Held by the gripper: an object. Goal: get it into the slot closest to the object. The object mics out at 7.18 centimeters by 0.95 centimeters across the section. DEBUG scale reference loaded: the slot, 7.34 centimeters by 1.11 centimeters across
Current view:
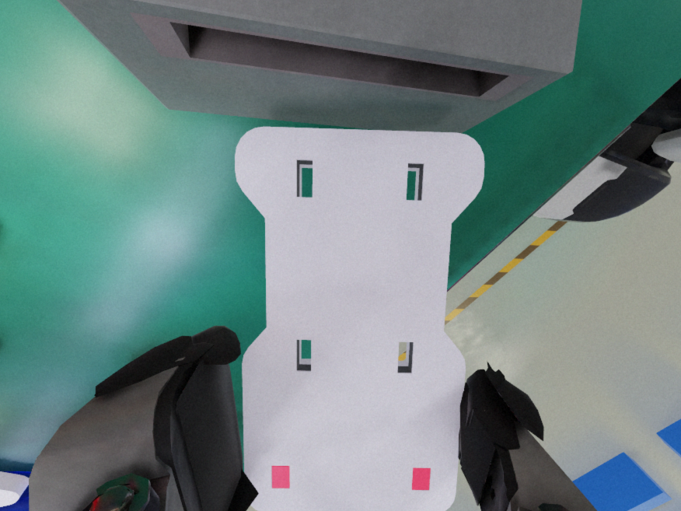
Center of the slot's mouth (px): (355,66)
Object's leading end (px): (360,135)
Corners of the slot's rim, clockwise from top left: (169,21), (509,75), (479,96), (190,57)
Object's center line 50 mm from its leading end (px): (355,299)
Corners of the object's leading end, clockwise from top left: (247,125), (474,133), (460,144), (258,138)
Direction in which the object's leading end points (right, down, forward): [0.03, -0.99, -0.13]
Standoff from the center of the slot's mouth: 9.5 mm
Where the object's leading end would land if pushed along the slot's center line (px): (361,101)

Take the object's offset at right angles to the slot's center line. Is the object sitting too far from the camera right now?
Yes

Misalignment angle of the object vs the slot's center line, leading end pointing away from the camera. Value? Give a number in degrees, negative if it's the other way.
2

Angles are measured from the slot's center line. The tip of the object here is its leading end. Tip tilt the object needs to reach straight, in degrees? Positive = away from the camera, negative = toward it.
-2°

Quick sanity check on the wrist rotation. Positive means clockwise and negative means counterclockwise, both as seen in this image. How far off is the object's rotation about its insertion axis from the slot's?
-12°

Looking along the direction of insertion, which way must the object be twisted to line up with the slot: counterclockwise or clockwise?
clockwise

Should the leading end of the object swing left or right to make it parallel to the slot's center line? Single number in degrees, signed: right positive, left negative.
0

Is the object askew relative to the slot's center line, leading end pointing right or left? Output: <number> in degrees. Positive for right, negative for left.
0
